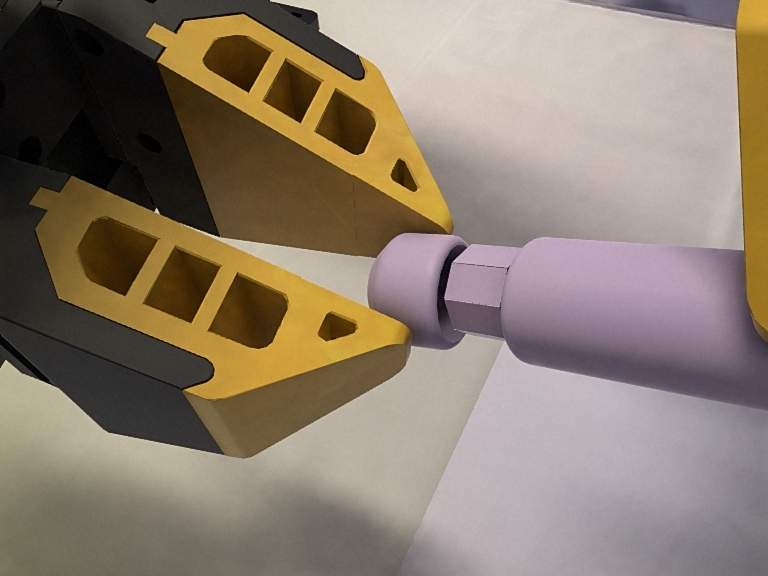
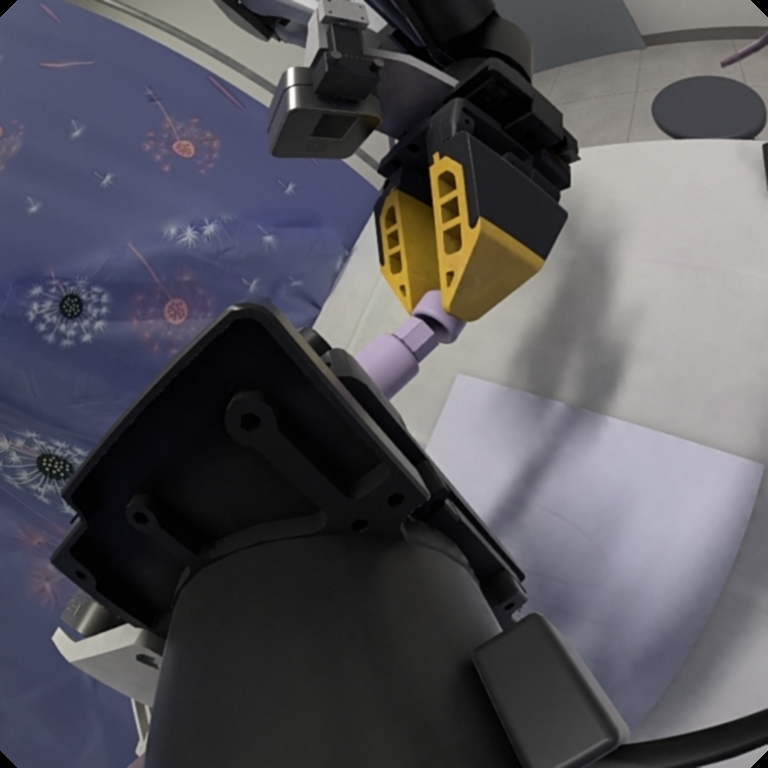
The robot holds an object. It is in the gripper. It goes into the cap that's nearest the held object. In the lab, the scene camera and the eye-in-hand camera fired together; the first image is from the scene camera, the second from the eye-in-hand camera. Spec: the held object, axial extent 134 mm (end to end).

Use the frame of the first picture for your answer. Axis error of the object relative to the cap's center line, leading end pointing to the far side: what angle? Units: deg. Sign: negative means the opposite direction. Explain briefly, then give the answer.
If it were straight, the object would be seen about 68° from end-on
It's seen about 55° from end-on
Its back end leans 68 - 55 = 13° to the near side, so its leading end points to the far side
So: 13
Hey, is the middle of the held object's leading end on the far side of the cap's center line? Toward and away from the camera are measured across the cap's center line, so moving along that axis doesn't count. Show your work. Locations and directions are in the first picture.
The first picture: leading end at [472, 290], cap at [457, 293]
The second picture: leading end at [423, 332], cap at [432, 328]
Let g be the gap along the axis, d the offset away from the first picture's camera, and s the offset downward in the first picture
s ≈ -0.9 mm
In the first picture it looks 2.6 mm out along the axis: 0.92 g + 0.39 d = 2.6
In the second picture it looks -2.1 mm across the axis (right is positive): 1.0 d + 0.1 s = -2.1
Solving: g = 3.7 mm, d = -2.0 mm
So: no
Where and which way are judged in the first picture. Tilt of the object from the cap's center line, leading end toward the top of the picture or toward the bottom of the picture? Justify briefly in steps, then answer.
Leading end at [472, 290]
30 mm back along its center line: [632, 310]
If it were straight, that would be at [645, 305]
The difference has a component of 6.4 px toward the bottom of the picture
At about 6.34 px/mm, that's 6.4 / 6.34 = 1.0 mm
Its back end leans asin(1.0 / 30) = 2° that way, so its leading end points toward the top of the picture
So: up
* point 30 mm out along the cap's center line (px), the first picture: [623, 308]
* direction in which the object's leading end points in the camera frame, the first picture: [-0.74, -0.10, 0.66]
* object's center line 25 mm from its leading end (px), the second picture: [379, 372]
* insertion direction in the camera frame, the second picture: [0.55, -0.80, 0.24]
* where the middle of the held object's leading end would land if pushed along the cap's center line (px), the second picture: [428, 325]
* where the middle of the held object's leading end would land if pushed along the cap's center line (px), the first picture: [453, 288]
